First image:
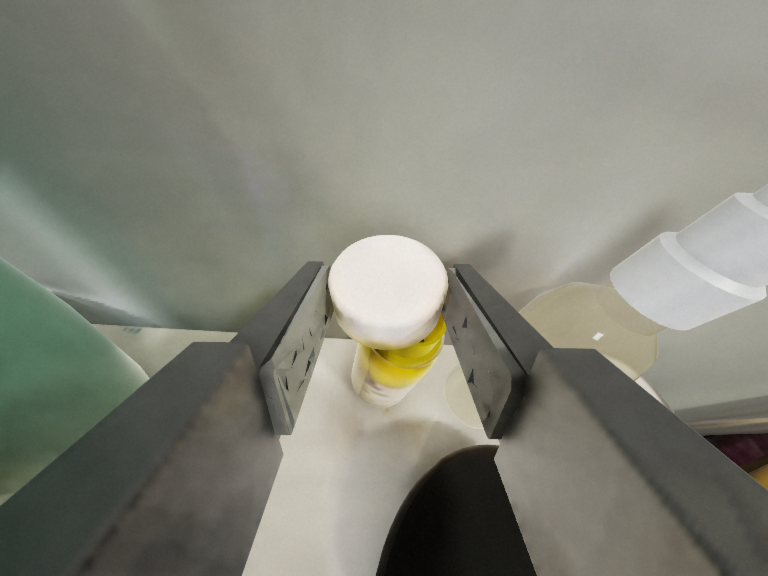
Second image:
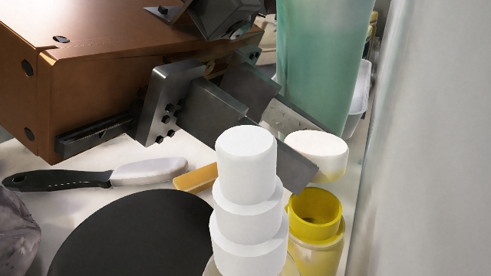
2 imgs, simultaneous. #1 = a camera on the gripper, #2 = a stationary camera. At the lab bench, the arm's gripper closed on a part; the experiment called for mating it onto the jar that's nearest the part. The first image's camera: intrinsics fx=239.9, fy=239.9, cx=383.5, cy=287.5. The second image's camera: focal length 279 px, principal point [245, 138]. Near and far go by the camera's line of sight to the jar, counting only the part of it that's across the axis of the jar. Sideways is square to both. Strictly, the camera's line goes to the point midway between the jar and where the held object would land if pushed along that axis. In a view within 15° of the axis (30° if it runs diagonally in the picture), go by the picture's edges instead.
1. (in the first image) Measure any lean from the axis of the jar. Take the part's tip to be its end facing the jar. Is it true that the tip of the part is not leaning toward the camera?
Yes
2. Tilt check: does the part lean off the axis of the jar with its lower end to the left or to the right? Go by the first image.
Right
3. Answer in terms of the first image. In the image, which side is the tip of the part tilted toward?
Right
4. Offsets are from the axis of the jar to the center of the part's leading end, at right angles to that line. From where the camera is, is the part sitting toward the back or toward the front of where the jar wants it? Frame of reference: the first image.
front
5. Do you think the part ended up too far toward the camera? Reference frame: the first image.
Yes
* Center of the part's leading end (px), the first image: [387, 302]
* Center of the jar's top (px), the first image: [413, 313]
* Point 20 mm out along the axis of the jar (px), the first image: [431, 278]
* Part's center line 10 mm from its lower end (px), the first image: [388, 281]
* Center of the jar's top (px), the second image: [314, 205]
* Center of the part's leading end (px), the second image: [312, 166]
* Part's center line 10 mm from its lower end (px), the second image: [315, 149]
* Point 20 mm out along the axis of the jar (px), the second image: [319, 174]
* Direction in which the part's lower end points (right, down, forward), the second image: [-0.04, 0.91, 0.42]
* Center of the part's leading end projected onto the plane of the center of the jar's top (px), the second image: [309, 185]
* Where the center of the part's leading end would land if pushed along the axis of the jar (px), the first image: [380, 324]
